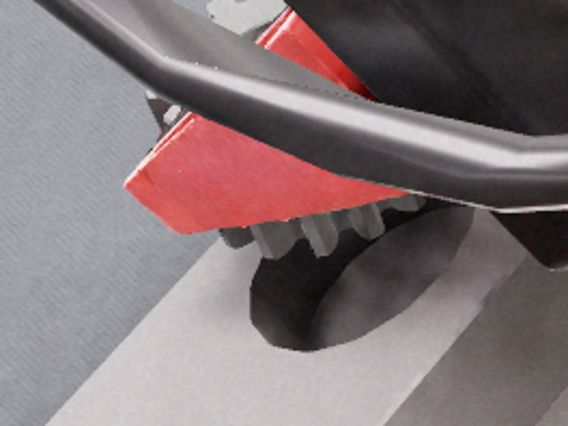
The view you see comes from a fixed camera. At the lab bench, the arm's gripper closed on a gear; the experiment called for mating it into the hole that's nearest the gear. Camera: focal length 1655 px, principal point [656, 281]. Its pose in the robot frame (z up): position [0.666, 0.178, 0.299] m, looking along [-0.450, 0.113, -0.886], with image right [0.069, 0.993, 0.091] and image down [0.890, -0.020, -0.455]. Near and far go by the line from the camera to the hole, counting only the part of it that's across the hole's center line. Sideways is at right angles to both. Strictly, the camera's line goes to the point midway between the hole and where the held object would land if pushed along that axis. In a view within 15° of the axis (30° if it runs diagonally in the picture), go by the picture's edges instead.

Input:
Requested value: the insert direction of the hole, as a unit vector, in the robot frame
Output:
[0.29, 0.50, -0.82]
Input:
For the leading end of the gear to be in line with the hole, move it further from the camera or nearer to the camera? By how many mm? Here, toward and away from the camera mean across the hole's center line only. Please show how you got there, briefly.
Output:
Leading end at [331, 172], hole at [360, 244]
Gap along the axis ≈ 7.1 mm
Pushed straight in, it lands at [355, 200]
Its miss has a component of 36.6 px further from the camera
Scale that way ≈ 3.33 px/mm
Offset = 36.6 / 3.33 = 11.0 mm
=> nearer, 11.0 mm
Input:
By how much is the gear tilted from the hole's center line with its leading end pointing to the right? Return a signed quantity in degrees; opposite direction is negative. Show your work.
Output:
Leading end at [331, 172]
10 mm back along its center line: [311, 124]
If it were straight, that would be at [296, 130]
The difference has a component of 15.5 px to the right
At about 6.32 px/mm, that's 15.5 / 6.32 = 2.5 mm
Its tail end leans asin(2.5 / 10) = 14° that way, so its leading end points to the left
=> -14
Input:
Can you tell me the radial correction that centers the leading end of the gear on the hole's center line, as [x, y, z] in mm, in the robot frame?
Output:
[10.7, 1.3, 4.6]
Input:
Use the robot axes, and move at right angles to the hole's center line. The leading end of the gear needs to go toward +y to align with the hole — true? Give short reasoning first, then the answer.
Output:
Move to the right ≈ -4.0 mm, along [-0.58, 0.77, 0.26]
Move further from the camera ≈ -11.0 mm, along [-0.76, -0.39, -0.51]
y: -4.0 × 0.77 + -11.0 × -0.39 = 1.2 mm
=> yes
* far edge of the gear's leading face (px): [285, 115]
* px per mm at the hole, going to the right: 6.3
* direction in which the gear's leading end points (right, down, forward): [0.19, 0.72, 0.67]
